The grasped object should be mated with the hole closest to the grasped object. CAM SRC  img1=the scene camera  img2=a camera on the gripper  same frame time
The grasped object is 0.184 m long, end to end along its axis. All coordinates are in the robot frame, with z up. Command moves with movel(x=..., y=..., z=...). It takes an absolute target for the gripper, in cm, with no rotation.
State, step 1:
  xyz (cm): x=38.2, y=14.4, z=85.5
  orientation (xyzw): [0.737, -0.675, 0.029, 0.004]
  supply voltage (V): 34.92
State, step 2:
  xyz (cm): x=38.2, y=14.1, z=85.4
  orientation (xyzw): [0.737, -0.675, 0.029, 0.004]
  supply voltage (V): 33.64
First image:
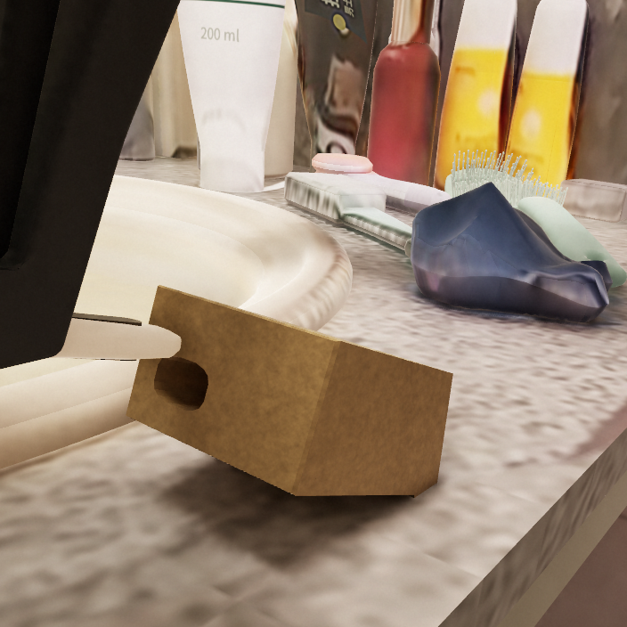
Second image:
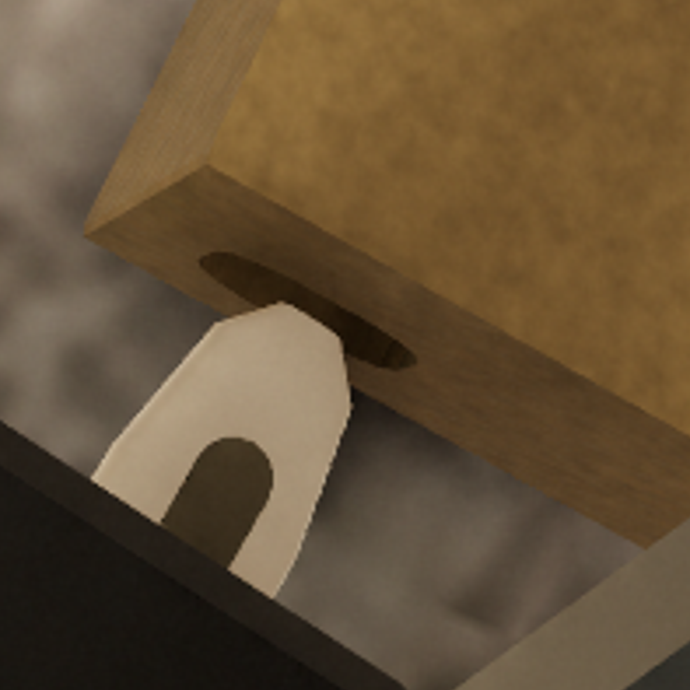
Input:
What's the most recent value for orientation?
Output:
[0.737, -0.675, 0.029, 0.004]
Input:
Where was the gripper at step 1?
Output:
x=38.2, y=14.4, z=85.5
